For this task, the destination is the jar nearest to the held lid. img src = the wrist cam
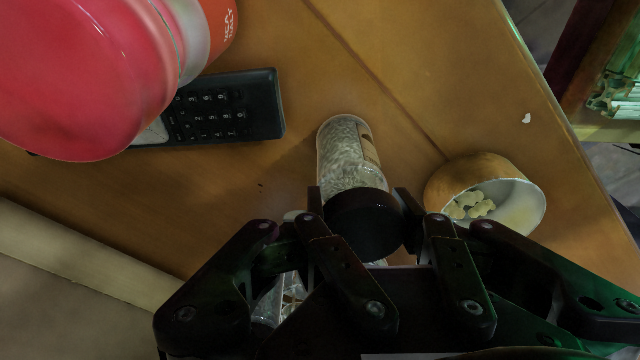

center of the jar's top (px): x=352, y=197
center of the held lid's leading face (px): x=359, y=218
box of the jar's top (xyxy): [316, 167, 388, 223]
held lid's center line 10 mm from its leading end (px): x=362, y=232
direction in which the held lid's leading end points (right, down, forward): [-0.03, -0.61, 0.79]
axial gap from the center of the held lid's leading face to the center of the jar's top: 21.6 mm
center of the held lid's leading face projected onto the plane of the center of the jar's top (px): x=355, y=193

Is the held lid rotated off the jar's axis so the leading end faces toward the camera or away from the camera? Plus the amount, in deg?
toward, 1.3 deg

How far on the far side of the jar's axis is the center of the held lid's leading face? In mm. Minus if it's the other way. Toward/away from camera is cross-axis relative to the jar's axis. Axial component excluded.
-2.5
